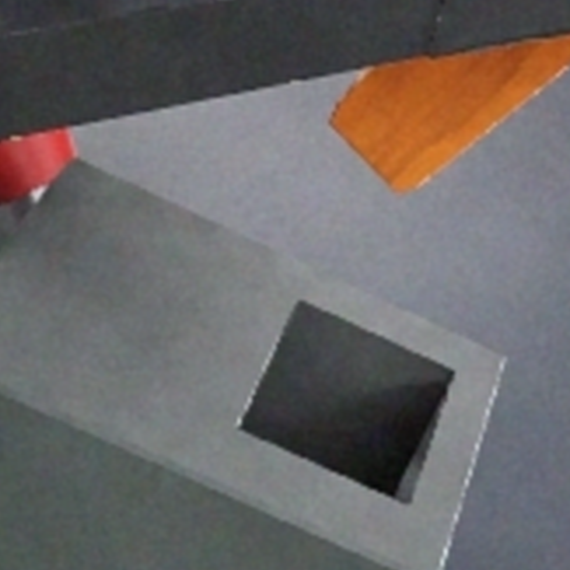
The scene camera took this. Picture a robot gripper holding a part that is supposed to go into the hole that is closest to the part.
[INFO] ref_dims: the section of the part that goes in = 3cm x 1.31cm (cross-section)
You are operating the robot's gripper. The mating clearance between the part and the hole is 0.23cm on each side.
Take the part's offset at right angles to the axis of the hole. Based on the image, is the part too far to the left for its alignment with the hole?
Yes
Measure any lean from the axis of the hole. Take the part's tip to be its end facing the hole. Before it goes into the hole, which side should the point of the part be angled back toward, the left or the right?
It should be angled back toward the right.
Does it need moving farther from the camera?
No.
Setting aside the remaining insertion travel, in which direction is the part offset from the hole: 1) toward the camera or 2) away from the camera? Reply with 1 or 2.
2
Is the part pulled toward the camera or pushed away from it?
pushed
